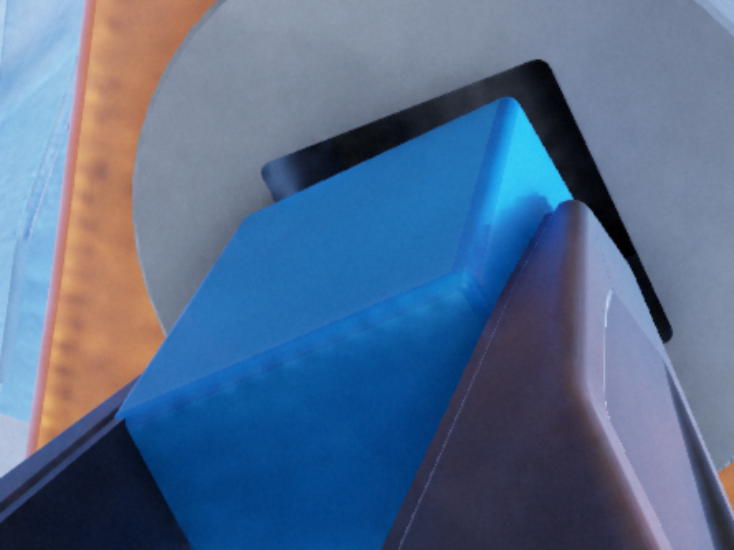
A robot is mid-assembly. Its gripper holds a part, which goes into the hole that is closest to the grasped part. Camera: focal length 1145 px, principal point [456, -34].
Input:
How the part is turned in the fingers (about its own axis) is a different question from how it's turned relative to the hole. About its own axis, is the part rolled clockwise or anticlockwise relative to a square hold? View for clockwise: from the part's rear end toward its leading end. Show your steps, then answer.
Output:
Across its leading end, its midline runs from [322, 343] to [593, 229]
Square in the fingers, that would run from [315, 332] to [600, 242]
So it's rolled about 5° anticlockwise
Final answer: anticlockwise

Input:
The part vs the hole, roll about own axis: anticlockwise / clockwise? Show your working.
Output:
Across its leading end, its midline runs from [322, 343] to [593, 229]
Matched to the hole, that would run from [316, 334] to [598, 239]
So it's rolled about 4° anticlockwise
Final answer: anticlockwise
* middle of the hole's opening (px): [465, 253]
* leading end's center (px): [453, 288]
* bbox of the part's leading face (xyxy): [240, 88, 670, 465]
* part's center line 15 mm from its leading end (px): [424, 393]
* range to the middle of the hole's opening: 10.9 cm
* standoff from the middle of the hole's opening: 2.6 mm
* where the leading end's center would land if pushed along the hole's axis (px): [457, 273]
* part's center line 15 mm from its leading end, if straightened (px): [424, 392]
